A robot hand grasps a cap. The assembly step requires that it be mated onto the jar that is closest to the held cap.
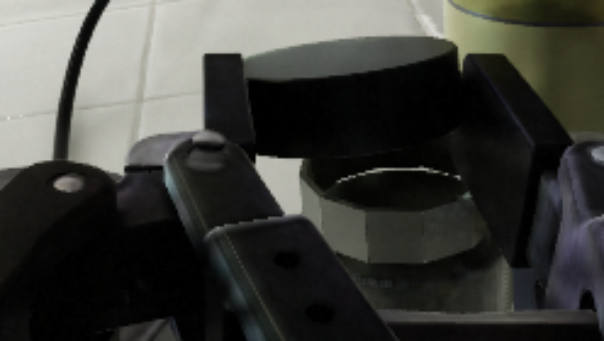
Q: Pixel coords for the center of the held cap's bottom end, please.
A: (343, 128)

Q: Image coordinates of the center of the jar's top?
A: (397, 161)

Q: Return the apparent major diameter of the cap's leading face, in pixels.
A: 235 px

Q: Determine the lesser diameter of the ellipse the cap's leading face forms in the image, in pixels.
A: 54 px

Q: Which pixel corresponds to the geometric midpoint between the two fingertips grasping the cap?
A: (344, 100)

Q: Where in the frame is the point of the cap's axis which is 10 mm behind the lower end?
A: (338, 77)

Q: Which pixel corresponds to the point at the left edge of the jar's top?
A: (298, 166)

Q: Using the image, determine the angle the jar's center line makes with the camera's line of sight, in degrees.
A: 61°

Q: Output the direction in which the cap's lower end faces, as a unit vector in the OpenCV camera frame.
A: [0.14, 0.97, 0.21]

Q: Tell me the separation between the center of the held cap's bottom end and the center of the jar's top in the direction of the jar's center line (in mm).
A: 9 mm

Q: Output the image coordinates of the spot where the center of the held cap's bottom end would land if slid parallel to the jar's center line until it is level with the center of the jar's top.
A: (346, 170)

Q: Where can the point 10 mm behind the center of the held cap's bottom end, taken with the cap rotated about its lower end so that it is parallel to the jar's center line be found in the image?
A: (339, 81)

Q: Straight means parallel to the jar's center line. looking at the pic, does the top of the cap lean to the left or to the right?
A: left

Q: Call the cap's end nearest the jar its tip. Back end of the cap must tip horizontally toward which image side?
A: Right

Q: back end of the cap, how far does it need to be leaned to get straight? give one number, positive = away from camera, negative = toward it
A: -13°

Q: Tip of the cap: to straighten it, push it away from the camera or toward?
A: Away

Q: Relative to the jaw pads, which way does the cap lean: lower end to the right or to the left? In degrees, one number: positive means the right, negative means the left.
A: 8

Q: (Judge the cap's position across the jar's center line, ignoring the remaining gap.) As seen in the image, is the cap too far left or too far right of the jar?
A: Too far left

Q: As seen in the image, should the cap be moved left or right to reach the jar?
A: Right

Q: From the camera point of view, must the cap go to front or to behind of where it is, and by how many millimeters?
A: To behind, 3 mm

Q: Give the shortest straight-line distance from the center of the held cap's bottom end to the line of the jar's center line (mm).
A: 10 mm
